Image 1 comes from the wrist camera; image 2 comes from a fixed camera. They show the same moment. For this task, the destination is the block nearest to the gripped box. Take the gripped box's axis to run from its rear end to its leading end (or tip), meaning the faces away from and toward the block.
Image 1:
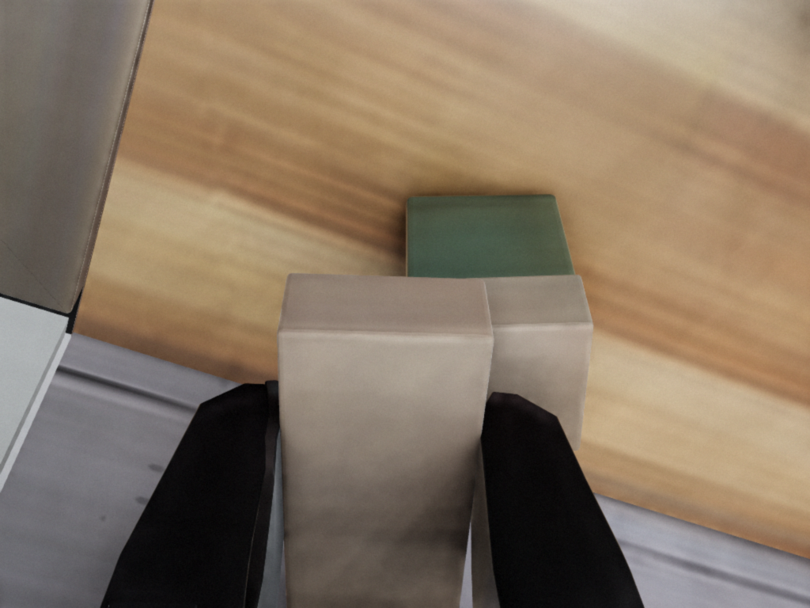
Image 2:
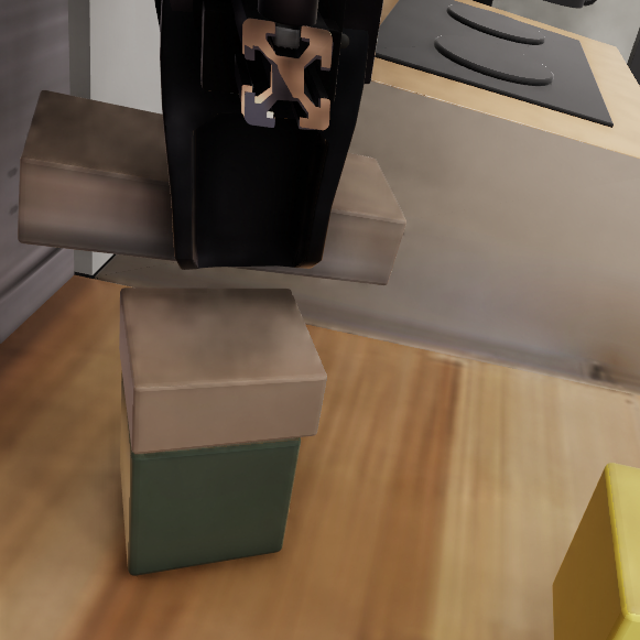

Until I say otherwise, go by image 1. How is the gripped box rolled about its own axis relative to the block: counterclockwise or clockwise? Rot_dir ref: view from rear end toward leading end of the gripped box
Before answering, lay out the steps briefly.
Across its leading end, its midline runs from (290, 427) to (467, 432)
Matched to the block, that would run from (291, 433) to (467, 426)
So it's rolled about 5° clockwise
Answer: Clockwise
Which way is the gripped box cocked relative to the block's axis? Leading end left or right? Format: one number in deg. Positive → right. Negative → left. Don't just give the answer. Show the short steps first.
Leading end at (379, 429)
10 mm back along its center line: (378, 474)
If it were straight, that would be at (377, 477)
The difference has a component of 1.4 px right
At about 6.55 px/mm, that's 1.4 / 6.55 = 0.2 mm
Its rear end leans asin(0.2 / 10) = 1° that way, so its leading end points left
Answer: -1
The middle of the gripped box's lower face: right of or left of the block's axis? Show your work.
Leading end at (379, 429), block at (501, 394)
Gap along the axis ≈ 9.1 mm
Pushed straight on, it lands at (380, 390)
Its miss has a component of 120.4 px left
Scale that way ≈ 5.9 px/mm
Offset = 120.4 / 5.9 = 20.4 mm
Answer: Left
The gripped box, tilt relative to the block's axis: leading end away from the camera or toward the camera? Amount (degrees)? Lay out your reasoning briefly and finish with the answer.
Leading end at (379, 429)
10 mm back along its center line: (378, 474)
If it were straight, that would be at (377, 477)
The difference has a component of 3.0 px toward the camera
At about 4.43 px/mm, that's 3.0 / 4.43 = 0.7 mm
Its rear end leans asin(0.7 / 10) = 4° that way, so its leading end points away from the camera
Answer: 4° away
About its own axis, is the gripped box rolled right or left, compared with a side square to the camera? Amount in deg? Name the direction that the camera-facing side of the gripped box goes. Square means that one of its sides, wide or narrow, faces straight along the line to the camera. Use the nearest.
1° right
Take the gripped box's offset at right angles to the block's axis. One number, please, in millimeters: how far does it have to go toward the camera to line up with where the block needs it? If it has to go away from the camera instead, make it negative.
-2.1 mm
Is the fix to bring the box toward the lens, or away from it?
Away from the lens, 2.1 mm.
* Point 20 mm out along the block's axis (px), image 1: (512, 486)
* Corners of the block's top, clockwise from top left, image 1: (411, 329), (597, 324), (581, 453), (416, 457)
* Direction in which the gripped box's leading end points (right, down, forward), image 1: [-0.02, -0.56, 0.83]
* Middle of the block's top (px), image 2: (223, 330)
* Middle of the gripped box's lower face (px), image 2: (219, 229)
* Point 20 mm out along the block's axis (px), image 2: (232, 229)
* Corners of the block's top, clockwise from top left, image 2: (118, 285), (292, 286), (330, 377), (131, 389)
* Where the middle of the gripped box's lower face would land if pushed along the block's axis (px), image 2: (215, 270)
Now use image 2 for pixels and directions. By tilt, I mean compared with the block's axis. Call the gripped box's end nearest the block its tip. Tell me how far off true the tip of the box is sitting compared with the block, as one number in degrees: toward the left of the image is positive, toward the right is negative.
4°
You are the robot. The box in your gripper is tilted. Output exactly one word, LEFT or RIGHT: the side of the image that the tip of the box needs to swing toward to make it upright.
RIGHT
